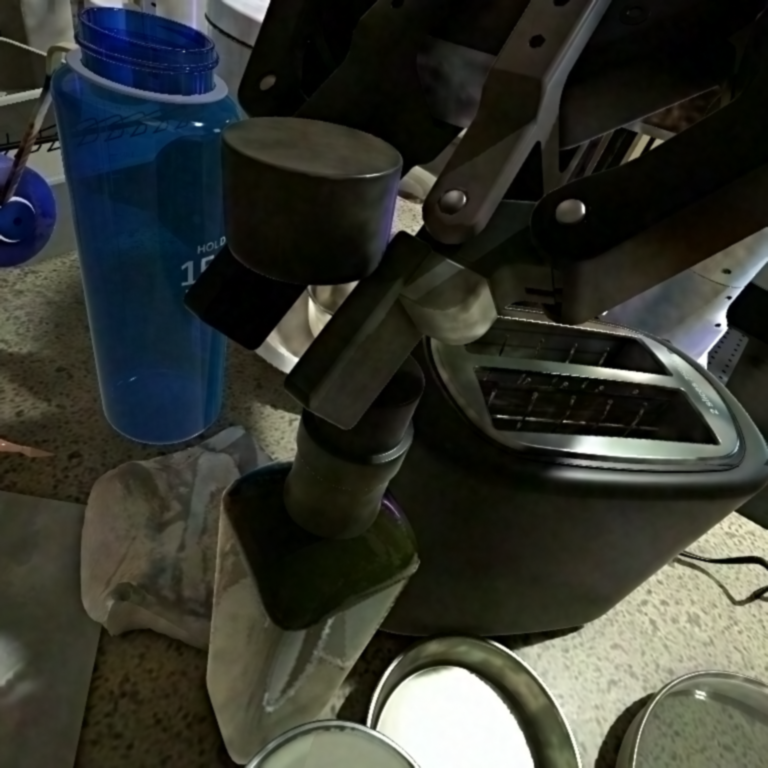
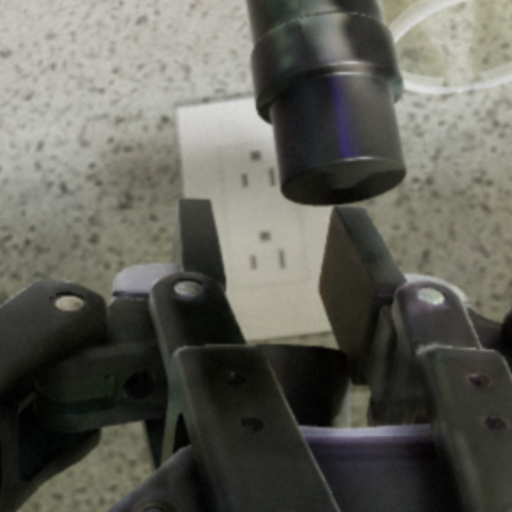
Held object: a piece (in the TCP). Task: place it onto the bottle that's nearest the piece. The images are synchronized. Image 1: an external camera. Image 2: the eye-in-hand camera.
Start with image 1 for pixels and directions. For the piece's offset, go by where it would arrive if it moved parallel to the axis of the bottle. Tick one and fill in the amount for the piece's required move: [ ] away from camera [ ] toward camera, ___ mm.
Away from camera, 4.4 mm
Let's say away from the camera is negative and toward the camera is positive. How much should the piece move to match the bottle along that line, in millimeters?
-4.4 mm
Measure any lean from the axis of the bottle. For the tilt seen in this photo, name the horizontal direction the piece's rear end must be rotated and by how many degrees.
Right, 6.2°
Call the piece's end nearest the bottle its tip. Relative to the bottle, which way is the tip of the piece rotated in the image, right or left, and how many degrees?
Right, 6.2 degrees
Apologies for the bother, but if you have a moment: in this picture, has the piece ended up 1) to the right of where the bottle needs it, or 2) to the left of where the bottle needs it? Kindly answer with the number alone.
2
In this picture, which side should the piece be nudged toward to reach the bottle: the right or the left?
It should be nudged toward the right.
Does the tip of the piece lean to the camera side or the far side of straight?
It leans to the camera side, by 2.5°.
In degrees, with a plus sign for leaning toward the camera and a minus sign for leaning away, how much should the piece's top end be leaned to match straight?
+2.5°
